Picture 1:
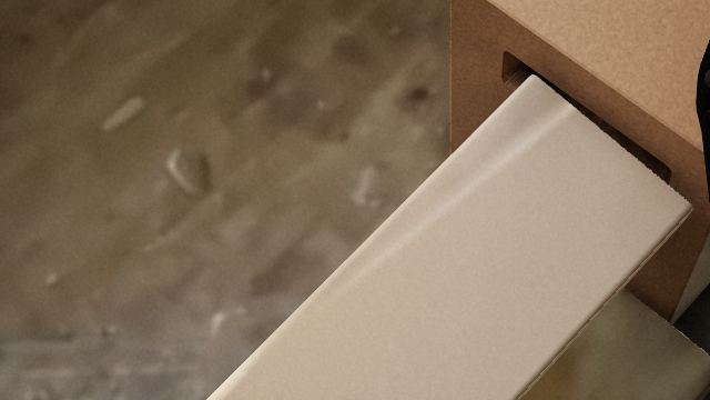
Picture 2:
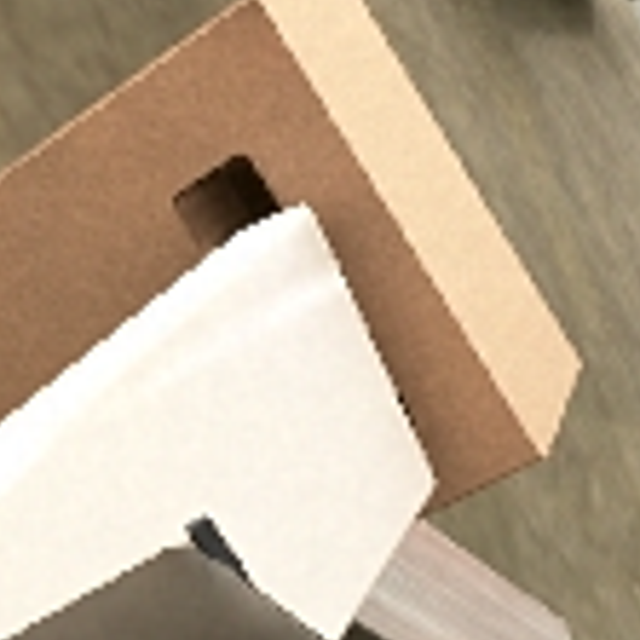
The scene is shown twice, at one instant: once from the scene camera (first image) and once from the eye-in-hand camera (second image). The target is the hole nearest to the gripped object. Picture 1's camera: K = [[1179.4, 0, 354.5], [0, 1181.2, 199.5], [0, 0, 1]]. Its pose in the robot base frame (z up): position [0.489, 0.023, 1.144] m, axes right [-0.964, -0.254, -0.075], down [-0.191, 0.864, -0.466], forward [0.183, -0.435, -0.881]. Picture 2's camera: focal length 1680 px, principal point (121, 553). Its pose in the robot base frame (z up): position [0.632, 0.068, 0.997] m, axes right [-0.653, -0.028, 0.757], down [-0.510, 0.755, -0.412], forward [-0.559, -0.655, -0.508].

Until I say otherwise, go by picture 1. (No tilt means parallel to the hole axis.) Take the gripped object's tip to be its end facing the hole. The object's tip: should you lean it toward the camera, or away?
away
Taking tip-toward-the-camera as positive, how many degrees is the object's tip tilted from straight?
4 degrees
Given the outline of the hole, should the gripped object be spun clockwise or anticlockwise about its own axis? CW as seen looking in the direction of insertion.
anticlockwise
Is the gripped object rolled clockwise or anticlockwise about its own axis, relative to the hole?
clockwise
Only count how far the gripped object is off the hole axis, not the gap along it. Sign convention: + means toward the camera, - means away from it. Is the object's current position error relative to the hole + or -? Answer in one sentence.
The error is +.
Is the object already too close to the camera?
Yes
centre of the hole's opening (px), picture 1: (582, 123)
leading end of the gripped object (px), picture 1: (607, 147)
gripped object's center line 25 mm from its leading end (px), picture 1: (535, 222)
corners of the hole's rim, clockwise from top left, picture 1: (503, 48), (673, 170), (663, 200), (501, 81)
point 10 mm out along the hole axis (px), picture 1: (555, 150)
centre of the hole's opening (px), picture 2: (294, 314)
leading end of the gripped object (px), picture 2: (339, 362)
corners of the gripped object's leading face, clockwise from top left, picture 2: (236, 233), (308, 201), (439, 488), (367, 511)
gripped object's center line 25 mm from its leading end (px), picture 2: (286, 422)
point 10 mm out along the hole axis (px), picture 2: (276, 333)
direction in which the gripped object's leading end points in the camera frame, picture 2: [0.40, -0.43, 0.81]
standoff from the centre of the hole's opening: 3.0 mm
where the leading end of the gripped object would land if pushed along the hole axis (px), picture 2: (343, 356)
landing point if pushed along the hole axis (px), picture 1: (615, 139)
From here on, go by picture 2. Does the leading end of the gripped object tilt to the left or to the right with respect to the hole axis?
right
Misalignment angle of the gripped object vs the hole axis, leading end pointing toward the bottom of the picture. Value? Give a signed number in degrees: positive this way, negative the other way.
-2
